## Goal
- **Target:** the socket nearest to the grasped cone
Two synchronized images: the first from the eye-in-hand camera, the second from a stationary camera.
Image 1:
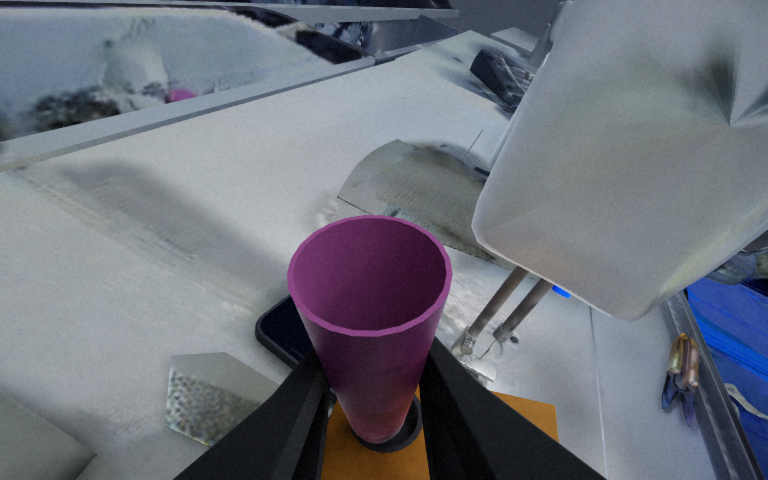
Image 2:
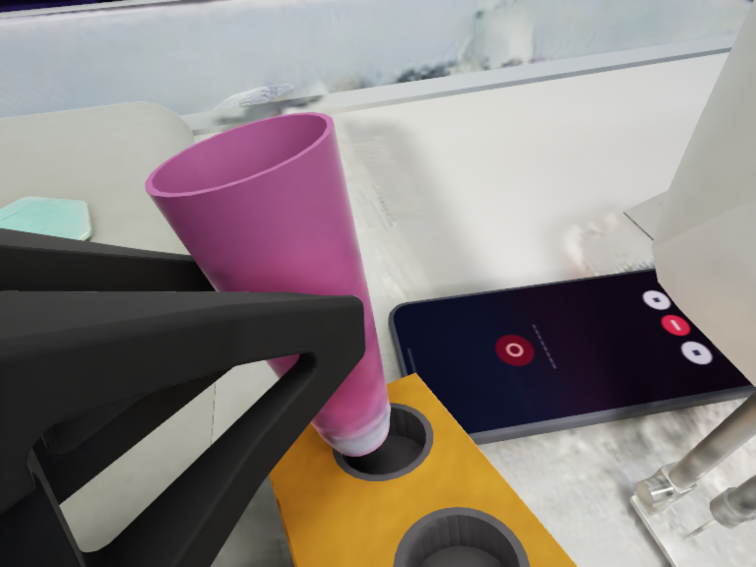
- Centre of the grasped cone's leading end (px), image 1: (377, 419)
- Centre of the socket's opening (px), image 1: (386, 414)
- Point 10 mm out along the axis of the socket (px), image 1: (385, 399)
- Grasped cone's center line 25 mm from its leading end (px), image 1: (376, 389)
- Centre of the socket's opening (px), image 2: (382, 438)
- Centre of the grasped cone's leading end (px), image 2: (360, 430)
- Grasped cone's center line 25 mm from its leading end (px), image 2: (334, 370)
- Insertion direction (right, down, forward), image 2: [0.15, 0.87, 0.47]
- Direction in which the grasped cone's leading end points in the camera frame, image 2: [0.24, 0.79, 0.56]
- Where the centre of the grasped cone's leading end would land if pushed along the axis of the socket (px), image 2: (362, 441)
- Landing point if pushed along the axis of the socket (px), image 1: (377, 425)

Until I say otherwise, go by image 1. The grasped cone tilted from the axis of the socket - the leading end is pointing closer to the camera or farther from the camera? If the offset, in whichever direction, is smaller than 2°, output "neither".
Farther

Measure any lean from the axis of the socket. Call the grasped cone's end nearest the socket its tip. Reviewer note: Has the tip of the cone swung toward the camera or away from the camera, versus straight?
The tip has swung 9° away from the camera.

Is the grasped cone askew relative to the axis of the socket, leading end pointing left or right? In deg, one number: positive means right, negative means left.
-1

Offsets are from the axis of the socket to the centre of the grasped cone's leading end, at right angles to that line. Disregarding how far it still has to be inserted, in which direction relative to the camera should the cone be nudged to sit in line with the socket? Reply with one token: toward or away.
away

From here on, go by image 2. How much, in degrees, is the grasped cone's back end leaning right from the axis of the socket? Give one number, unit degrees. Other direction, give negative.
-7

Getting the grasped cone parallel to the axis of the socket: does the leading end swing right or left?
Left
